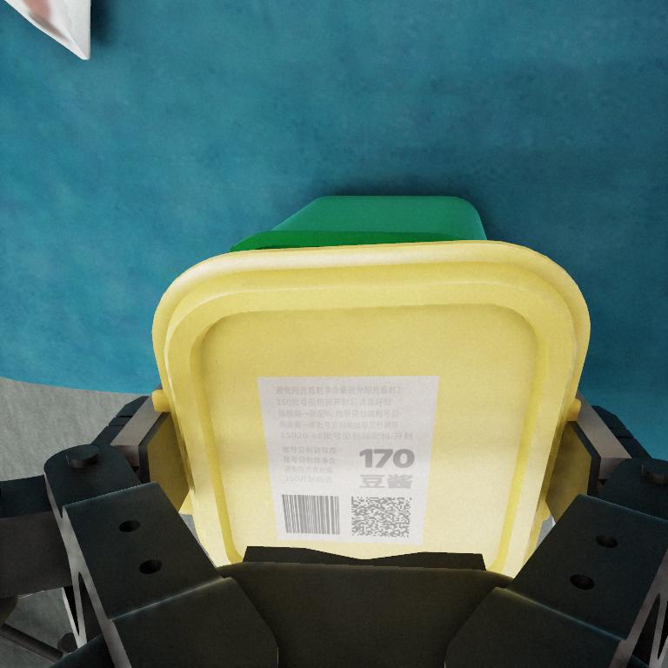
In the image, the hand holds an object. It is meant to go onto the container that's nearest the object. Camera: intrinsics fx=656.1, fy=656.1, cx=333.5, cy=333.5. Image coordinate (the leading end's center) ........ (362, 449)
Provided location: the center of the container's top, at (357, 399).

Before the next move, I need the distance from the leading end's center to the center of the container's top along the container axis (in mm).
34.4 mm
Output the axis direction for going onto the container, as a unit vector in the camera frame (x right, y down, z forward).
[0.23, -0.53, 0.82]
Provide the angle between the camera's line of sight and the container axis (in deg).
40 deg
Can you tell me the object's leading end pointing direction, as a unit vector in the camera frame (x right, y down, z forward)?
[0.05, -0.61, 0.79]
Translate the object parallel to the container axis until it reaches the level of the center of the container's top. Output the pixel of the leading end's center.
(389, 354)
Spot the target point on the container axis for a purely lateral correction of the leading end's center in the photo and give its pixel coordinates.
(326, 496)
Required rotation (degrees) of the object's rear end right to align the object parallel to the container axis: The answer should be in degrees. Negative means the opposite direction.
-11
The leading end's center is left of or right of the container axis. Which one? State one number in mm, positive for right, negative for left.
4.4
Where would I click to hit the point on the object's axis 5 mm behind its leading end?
(362, 468)
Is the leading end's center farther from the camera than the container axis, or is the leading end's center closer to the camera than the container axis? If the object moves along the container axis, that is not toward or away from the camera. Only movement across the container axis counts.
closer
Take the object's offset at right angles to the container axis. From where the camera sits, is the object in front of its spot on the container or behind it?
in front
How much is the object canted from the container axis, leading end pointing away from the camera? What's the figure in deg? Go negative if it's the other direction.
-3
